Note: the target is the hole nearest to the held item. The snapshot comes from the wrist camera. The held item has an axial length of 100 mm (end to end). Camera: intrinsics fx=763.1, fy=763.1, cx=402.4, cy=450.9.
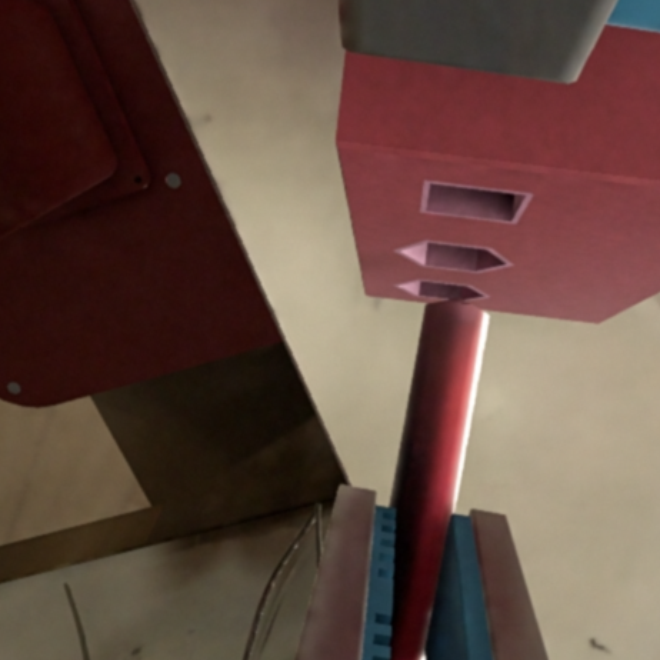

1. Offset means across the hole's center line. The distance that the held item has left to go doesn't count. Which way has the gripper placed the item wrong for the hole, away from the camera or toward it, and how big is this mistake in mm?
Away from the camera, 6 mm.
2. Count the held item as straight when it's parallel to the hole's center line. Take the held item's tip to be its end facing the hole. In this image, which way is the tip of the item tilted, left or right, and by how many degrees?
Right, 3 degrees
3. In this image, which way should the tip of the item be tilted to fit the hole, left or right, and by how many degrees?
Left, 3 degrees
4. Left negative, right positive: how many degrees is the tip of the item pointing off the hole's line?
3°
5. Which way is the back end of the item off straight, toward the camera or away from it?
Toward the camera, by 3°.
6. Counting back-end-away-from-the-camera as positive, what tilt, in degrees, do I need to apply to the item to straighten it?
3 degrees
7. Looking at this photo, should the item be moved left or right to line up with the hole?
It should be moved left.
